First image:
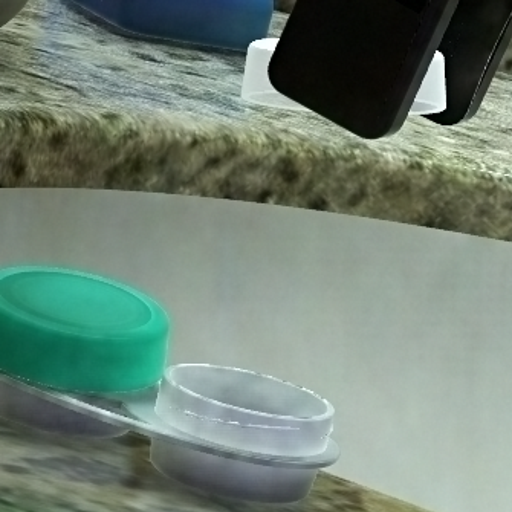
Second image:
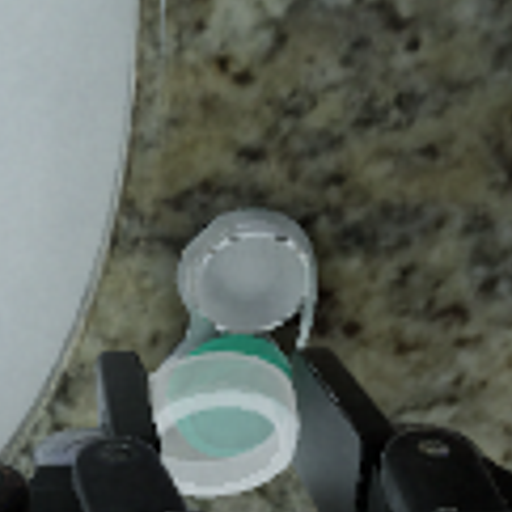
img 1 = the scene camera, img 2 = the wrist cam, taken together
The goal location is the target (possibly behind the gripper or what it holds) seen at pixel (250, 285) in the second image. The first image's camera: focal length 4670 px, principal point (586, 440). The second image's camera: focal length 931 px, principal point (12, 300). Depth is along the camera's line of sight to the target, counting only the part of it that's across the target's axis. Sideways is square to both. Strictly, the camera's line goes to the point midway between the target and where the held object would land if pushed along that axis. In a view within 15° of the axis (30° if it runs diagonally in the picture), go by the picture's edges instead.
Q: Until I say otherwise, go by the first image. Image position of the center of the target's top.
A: (249, 390)
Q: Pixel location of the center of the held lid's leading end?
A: (343, 103)
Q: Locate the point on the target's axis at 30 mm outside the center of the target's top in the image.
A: (293, 203)
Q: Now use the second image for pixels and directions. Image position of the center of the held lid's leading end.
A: (209, 411)
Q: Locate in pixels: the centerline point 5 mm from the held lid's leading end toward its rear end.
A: (214, 431)
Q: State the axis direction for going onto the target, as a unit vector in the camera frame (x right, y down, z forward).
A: [0.00, -0.51, 0.86]
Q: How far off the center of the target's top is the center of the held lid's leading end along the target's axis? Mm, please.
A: 43.9 mm
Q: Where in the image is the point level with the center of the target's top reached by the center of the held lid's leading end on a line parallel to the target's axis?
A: (175, 293)
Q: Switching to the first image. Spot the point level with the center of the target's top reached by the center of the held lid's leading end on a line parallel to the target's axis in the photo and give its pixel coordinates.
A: (280, 373)
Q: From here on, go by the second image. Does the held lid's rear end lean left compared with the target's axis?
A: yes
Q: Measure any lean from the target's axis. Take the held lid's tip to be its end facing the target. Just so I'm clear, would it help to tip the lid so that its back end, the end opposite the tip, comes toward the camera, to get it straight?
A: Yes
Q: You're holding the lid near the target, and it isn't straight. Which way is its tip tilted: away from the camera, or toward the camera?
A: toward
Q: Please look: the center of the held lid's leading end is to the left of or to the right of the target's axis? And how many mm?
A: left, 16.4 mm
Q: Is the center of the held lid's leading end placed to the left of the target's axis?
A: yes
